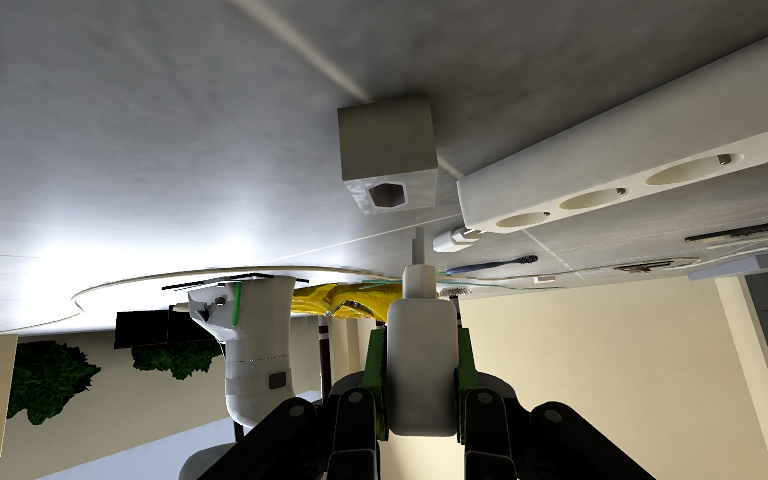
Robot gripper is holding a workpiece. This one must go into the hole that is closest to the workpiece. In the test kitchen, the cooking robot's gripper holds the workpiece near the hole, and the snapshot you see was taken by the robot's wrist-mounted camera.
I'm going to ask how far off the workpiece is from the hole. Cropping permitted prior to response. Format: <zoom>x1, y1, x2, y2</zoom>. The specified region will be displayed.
<zoom>240, 60, 660, 480</zoom>
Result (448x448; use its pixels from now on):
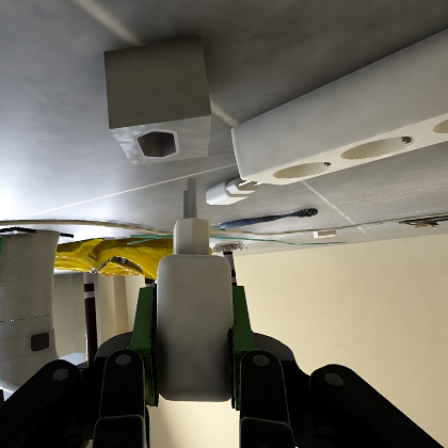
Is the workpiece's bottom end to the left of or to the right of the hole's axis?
Right
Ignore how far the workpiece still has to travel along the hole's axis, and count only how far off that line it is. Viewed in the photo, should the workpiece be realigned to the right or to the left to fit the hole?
Left
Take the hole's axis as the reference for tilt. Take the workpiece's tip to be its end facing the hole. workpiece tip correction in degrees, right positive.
-6
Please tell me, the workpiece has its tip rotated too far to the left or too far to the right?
Too far to the right.
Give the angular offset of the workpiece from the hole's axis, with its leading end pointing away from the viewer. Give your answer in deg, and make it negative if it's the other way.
4
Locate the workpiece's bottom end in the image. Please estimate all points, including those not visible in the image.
[189, 185]
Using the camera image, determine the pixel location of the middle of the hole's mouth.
[157, 145]
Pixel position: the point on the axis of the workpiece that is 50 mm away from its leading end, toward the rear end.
[190, 305]
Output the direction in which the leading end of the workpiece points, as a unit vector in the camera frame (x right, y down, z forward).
[0.02, -0.96, 0.28]
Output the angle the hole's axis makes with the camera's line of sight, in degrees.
70°
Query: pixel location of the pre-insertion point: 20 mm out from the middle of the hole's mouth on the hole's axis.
[162, 188]
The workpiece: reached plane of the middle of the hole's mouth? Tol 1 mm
No
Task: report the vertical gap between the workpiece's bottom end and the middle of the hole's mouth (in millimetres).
20 mm
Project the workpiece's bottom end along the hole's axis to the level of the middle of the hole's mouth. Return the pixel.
[184, 142]
